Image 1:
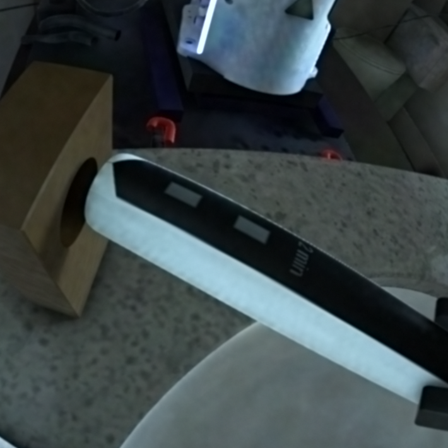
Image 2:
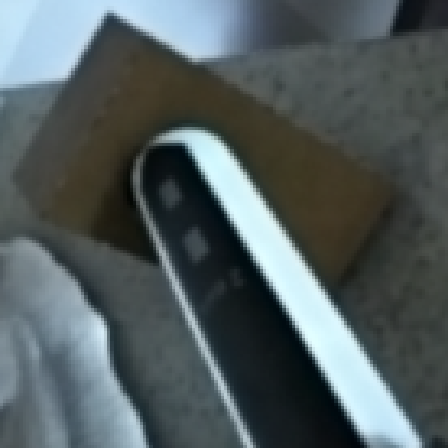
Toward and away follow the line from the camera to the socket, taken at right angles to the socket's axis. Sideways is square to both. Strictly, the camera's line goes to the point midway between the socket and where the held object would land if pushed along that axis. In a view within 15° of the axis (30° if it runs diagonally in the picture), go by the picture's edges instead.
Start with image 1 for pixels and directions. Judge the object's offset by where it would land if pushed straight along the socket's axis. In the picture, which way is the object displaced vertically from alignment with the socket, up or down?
Up
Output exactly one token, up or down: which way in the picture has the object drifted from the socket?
up
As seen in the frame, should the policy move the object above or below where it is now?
Below
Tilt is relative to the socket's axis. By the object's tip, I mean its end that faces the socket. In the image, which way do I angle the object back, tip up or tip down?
Tip down
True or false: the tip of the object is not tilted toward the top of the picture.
False
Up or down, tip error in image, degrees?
Up 8°
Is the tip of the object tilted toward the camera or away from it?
away
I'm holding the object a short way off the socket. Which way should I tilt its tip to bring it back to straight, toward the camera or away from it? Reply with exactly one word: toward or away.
toward
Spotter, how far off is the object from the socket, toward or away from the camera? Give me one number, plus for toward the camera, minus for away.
+3.5 mm
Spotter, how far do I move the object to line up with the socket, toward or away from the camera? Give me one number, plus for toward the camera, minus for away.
-3.5 mm
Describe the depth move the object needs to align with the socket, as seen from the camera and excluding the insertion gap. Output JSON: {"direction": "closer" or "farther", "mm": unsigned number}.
{"direction": "farther", "mm": 3.5}
